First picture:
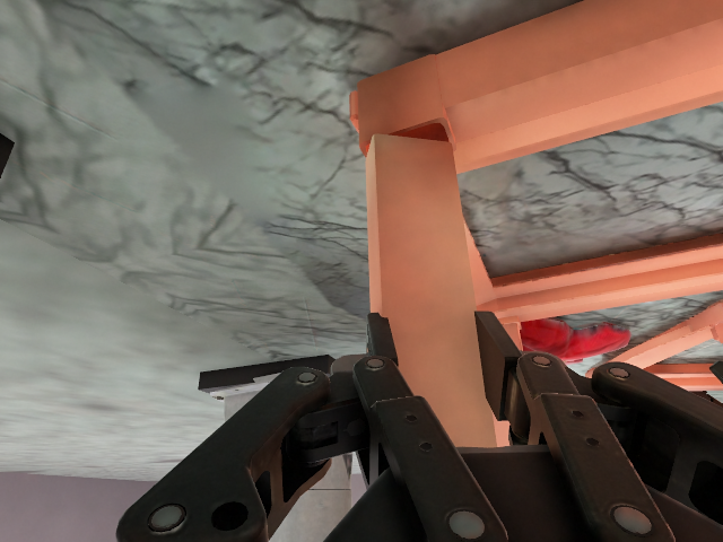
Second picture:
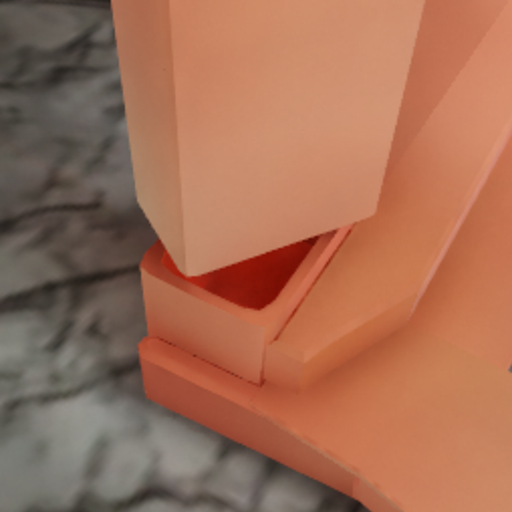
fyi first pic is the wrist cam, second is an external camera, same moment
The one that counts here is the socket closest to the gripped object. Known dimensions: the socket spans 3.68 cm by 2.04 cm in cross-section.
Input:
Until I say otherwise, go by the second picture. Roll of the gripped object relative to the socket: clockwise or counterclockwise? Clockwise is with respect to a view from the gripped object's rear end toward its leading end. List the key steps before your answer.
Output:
Across its leading end, its midline runs from (157, 235) to (351, 176)
Matched to the socket, that would run from (203, 274) to (309, 143)
So it's rolled about 33° clockwise
Final answer: clockwise
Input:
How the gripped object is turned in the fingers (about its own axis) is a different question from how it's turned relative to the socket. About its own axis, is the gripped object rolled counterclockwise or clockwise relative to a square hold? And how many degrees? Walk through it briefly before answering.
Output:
Across its leading end, its midline runs from (157, 235) to (351, 176)
Square in the fingers, that would run from (166, 246) to (342, 166)
So it's rolled about 8° clockwise
Final answer: clockwise, 8 degrees
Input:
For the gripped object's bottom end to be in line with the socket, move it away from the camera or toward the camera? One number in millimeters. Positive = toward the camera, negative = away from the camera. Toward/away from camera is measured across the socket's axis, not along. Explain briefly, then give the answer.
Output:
The second picture: leading end at (260, 203), socket at (263, 219)
The first picture: leading end at (407, 153), socket at (408, 147)
Let g be the gap along the axis, d the offset away from the second picture's camera, and s the offset to the right in the second picture
s ≈ -0.7 mm
In the second picture it looks 2.7 mm out along the axis: 0.65 g + 0.76 d = 2.7
In the first picture it looks 2.6 mm out along the axis: 0.75 g - 0.43 d + 0.5 s = 2.6
Solving: g = 4.0 mm, d = 0.1 mm
Final answer: 0.1
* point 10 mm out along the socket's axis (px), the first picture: (409, 164)
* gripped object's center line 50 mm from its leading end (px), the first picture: (416, 248)
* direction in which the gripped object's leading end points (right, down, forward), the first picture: [-0.02, -0.88, 0.47]
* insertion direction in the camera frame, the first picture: [-0.03, -0.89, 0.46]
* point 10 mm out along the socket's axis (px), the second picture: (267, 180)
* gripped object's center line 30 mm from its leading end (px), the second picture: (269, 60)
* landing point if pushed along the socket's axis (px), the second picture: (259, 218)
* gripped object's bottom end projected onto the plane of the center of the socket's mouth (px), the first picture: (407, 146)
